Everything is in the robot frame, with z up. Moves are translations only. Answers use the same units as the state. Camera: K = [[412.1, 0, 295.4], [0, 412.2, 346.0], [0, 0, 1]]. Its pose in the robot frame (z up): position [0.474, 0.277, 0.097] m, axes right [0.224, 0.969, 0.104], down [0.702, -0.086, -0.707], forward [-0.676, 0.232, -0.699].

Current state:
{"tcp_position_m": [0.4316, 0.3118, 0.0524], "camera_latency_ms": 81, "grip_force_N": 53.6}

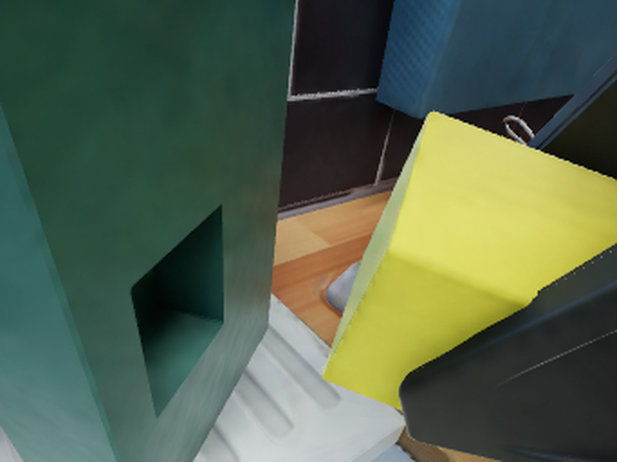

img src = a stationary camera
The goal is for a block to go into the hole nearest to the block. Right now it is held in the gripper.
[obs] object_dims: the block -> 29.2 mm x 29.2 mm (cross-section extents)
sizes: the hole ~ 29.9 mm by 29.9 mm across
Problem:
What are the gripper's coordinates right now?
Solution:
[0.4316, 0.3118, 0.0524]
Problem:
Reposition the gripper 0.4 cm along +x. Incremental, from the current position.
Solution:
[0.0040, 0.0000, 0.0000]
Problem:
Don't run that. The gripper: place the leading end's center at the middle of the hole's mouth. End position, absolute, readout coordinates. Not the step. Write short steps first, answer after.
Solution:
Now at [0.4316, 0.3118, 0.0524]
Move by [-0.0134, -0.0266, -0.0198]
x: 0.4316 - 0.0134 = 0.4182
y: 0.3118 - 0.0266 = 0.2852
z: 0.0524 - 0.0198 = 0.0326
Final answer: [0.4182, 0.2852, 0.0326]
